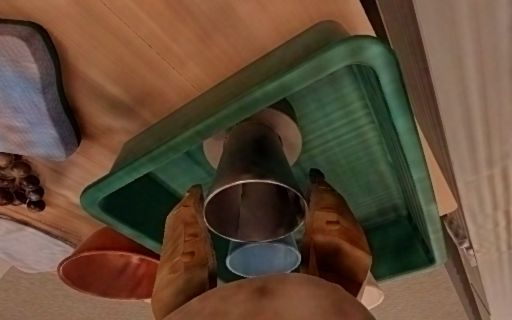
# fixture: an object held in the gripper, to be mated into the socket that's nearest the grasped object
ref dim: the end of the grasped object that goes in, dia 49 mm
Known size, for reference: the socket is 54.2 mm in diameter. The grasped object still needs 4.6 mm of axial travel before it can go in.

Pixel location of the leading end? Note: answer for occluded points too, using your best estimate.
(252, 141)
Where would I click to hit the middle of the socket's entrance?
(252, 148)
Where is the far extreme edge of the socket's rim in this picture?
(254, 169)
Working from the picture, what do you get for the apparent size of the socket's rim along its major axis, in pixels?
60 px
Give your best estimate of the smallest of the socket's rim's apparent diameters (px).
45 px
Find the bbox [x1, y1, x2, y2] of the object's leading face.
[227, 120, 277, 159]
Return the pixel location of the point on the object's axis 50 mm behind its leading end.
(254, 184)
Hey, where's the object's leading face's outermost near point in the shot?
(251, 120)
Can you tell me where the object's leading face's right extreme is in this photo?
(277, 139)
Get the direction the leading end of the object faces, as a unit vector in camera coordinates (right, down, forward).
[-0.03, -0.69, 0.72]
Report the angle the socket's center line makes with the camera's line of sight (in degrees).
41.2 degrees
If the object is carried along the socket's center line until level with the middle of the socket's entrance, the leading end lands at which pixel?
(252, 137)
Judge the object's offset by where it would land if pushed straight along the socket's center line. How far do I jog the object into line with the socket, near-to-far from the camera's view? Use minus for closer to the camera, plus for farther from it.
+12.4 mm
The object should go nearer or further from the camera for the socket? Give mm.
Further, 12.4 mm.
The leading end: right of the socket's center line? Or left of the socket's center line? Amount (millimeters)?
0.0 mm
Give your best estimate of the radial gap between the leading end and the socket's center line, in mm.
12.4 mm
